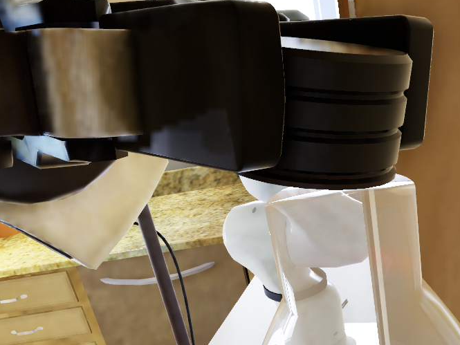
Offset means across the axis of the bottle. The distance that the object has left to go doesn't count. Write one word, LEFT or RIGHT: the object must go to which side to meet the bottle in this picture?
RIGHT
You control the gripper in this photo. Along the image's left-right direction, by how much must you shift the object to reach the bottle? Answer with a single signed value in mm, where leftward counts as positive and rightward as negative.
-4.4 mm
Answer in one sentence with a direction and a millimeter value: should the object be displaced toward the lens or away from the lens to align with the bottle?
It should be displaced 5.1 mm toward the lens.
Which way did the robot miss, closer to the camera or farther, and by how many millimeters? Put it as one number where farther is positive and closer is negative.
+5.1 mm
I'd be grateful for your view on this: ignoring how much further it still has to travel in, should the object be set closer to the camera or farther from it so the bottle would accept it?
closer
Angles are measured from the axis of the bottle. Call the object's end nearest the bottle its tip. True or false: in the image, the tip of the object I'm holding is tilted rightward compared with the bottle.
False
